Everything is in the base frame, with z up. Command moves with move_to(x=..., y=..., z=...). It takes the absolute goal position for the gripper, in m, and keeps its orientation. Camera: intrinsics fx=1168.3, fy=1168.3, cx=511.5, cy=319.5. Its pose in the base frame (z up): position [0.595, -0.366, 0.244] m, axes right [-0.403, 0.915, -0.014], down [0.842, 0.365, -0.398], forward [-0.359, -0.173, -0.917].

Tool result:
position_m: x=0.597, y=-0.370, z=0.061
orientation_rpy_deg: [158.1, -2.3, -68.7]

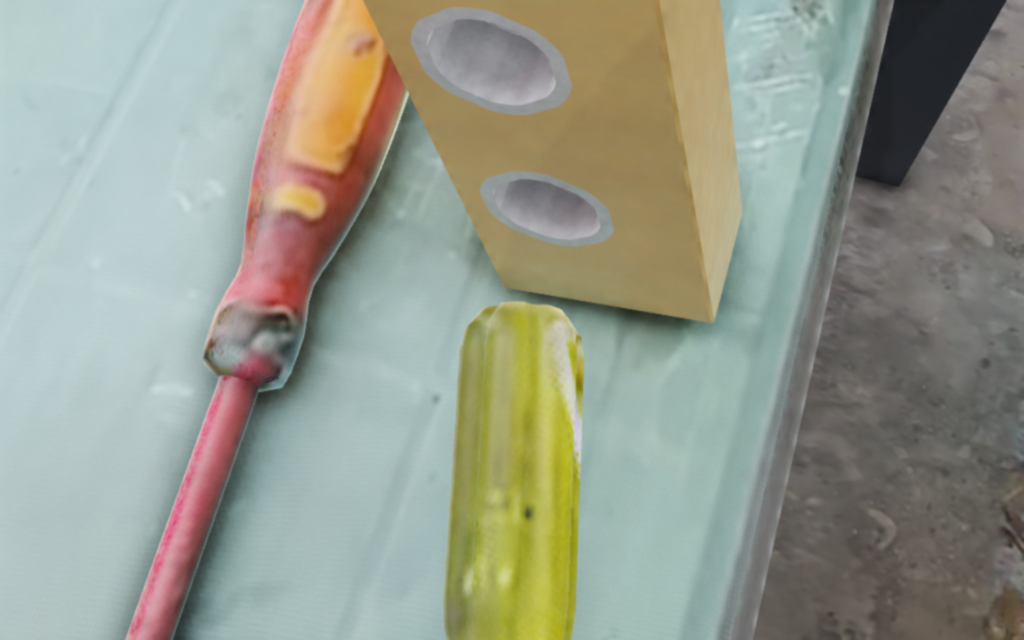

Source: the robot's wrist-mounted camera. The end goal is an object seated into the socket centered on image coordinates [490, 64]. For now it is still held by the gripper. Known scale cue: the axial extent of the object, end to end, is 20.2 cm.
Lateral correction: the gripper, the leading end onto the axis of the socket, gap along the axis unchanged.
move_to(x=0.599, y=-0.387, z=0.070)
